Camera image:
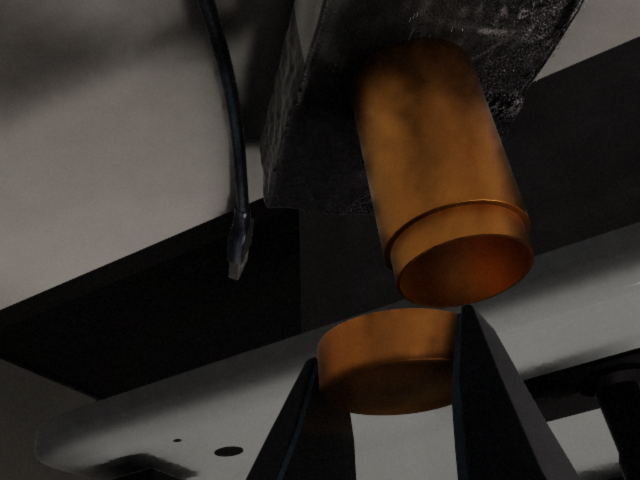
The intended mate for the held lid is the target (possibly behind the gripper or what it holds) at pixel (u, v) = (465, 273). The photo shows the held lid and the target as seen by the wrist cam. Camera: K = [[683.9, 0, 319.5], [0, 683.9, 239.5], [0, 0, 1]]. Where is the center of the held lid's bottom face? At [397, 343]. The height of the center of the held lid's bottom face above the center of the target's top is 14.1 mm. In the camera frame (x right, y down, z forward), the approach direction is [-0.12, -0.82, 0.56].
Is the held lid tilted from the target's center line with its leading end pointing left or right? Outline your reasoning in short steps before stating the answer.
Leading end at [397, 343]
10 mm back along its center line: [403, 389]
If it were straight, that would be at [406, 388]
The difference has a component of 3.4 px left
At about 5.01 px/mm, that's 3.4 / 5.01 = 0.7 mm
Its rear end leans asin(0.7 / 10) = 4° that way, so its leading end points right
So: Right
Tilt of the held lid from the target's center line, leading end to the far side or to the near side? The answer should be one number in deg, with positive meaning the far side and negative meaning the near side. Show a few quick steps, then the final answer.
If it were straight, the held lid would be seen about 66° from end-on
It's seen about 67° from end-on
Its rear end leans 67 - 66 = 1° to the far side, so its leading end points to the near side
So: -1
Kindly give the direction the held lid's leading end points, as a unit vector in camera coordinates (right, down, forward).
[-0.06, -0.85, 0.53]
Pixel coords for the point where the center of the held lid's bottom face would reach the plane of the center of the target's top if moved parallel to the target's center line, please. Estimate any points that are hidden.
[385, 285]
